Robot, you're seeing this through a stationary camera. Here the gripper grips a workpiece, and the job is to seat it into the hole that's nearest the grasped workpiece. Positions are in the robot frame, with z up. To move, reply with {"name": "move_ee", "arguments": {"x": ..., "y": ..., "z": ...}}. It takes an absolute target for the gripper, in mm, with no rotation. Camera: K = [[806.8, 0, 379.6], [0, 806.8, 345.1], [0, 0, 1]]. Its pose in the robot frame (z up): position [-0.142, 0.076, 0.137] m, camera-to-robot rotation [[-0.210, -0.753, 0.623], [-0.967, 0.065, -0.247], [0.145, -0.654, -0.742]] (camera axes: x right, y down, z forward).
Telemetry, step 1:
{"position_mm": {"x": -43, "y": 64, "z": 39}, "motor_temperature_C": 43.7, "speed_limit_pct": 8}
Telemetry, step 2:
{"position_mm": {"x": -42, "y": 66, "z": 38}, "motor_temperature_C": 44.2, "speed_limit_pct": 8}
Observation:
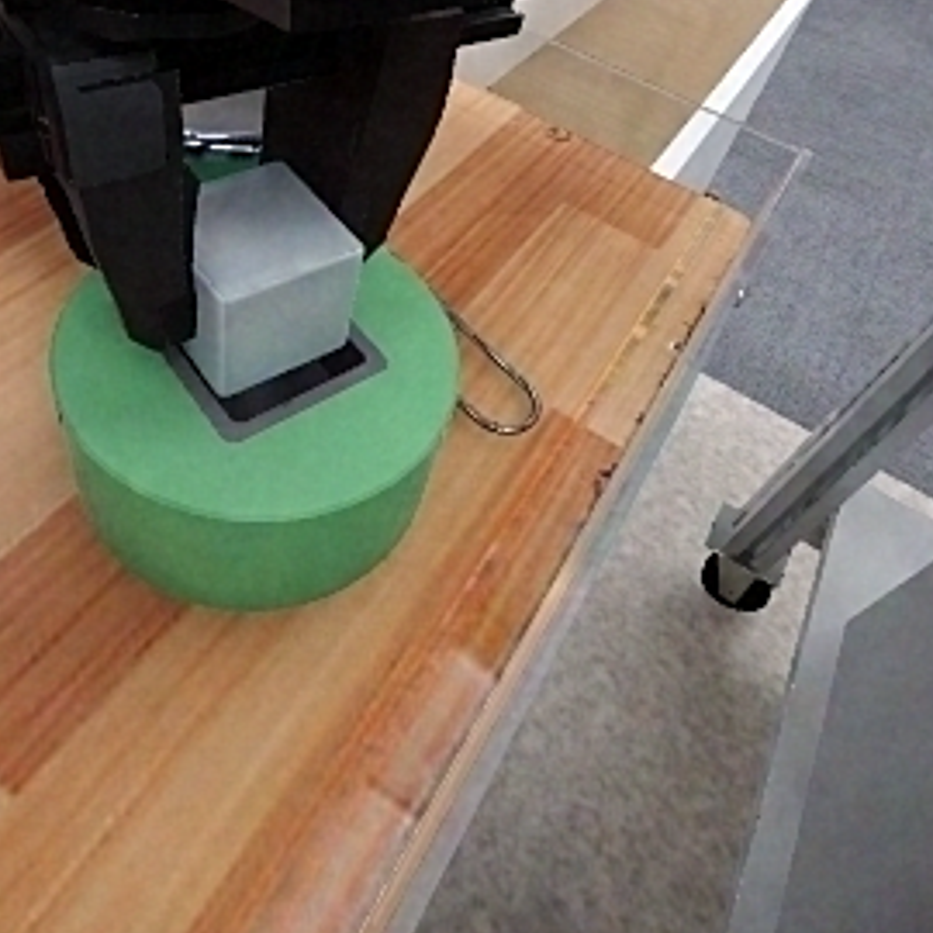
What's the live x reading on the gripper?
-42
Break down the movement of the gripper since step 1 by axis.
{"x": 1, "y": 2, "z": -1}
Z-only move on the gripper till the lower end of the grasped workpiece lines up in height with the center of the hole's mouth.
{"name": "move_ee", "arguments": {"x": -42, "y": 66, "z": 37}}
